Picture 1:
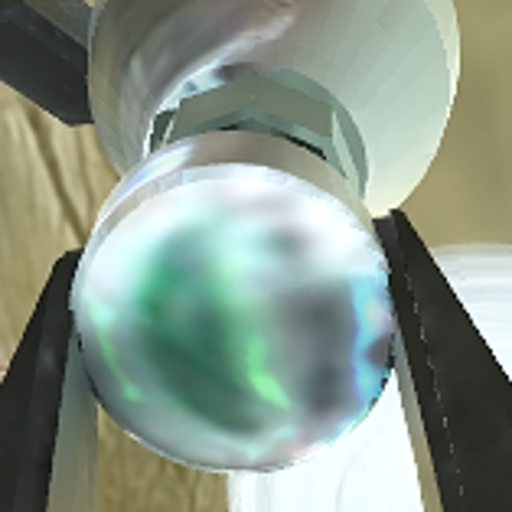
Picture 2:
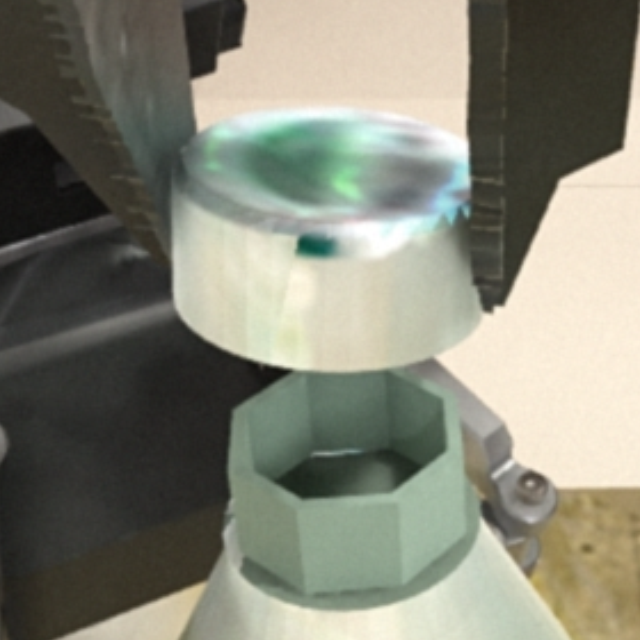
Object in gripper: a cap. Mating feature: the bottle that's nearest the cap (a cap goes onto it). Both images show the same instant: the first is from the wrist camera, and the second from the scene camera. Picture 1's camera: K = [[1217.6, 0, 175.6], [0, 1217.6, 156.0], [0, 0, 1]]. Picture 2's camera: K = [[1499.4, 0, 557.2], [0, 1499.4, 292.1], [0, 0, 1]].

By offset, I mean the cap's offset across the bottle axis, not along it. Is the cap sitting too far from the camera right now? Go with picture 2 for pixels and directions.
Yes

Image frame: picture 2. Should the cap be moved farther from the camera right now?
No

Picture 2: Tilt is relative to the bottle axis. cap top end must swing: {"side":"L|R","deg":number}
{"side":"L","deg":6}

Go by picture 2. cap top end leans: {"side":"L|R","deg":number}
{"side":"R","deg":6}

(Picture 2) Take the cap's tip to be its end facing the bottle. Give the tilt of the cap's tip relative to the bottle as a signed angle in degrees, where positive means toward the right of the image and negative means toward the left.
-6°

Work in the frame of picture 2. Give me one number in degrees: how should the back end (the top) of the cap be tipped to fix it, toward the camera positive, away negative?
+6°

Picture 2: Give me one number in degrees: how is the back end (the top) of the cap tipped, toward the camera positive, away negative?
-6°
